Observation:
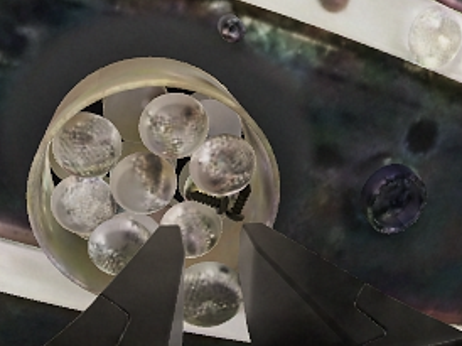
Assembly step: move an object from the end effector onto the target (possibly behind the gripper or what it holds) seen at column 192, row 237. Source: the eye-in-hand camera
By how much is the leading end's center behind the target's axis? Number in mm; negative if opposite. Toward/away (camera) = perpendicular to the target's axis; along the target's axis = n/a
0.3
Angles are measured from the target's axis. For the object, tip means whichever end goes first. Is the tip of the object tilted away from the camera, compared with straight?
Yes
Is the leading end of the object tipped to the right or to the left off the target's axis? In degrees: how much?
3° right
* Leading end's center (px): (207,292)
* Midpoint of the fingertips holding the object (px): (206,249)
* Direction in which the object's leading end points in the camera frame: [0.03, -0.30, 0.95]
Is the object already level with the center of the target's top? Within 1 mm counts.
No
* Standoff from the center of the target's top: 21.8 mm
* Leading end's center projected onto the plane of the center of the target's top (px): (194,237)
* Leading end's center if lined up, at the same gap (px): (205,292)
